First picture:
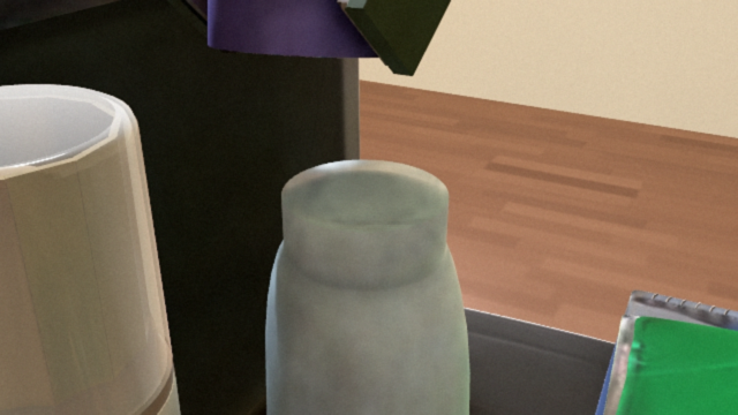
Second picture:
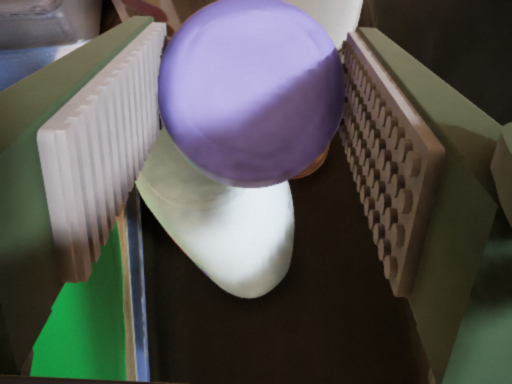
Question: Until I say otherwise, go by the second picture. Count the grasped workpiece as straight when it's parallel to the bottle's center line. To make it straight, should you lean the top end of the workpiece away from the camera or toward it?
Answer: away
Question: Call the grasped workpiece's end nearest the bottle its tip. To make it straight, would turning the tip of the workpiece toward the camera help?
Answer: Yes
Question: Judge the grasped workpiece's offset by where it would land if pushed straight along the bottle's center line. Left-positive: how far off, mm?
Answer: -18 mm
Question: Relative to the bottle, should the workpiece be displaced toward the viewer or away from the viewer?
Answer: Away from the viewer
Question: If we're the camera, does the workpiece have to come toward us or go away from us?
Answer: away from us
